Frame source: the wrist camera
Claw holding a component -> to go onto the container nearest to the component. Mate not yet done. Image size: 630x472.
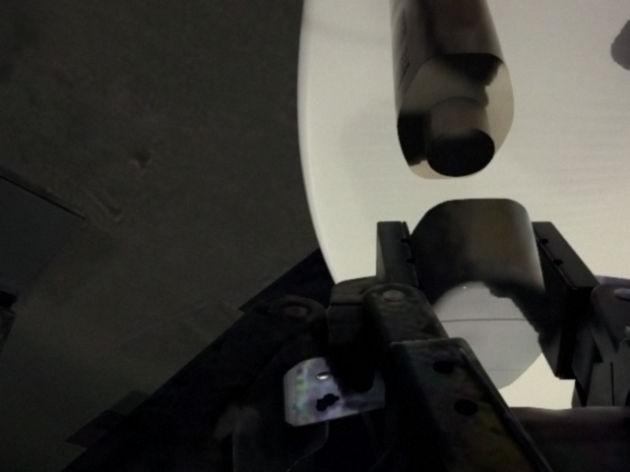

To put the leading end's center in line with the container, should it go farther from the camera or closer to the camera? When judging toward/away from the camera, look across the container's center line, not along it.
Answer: closer
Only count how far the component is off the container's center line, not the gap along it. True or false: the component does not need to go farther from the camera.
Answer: True
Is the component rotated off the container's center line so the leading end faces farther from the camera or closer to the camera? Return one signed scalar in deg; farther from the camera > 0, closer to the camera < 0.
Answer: 0.4
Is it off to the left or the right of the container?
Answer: left
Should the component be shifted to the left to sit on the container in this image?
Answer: No
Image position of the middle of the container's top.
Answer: [461, 153]
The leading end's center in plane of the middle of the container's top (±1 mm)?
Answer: no
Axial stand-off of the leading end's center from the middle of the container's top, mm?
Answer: 33.2 mm
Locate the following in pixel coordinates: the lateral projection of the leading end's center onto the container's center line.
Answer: [478, 250]
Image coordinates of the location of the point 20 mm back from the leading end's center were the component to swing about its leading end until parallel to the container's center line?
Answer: [477, 334]
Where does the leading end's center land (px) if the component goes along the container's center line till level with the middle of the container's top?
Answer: [450, 166]
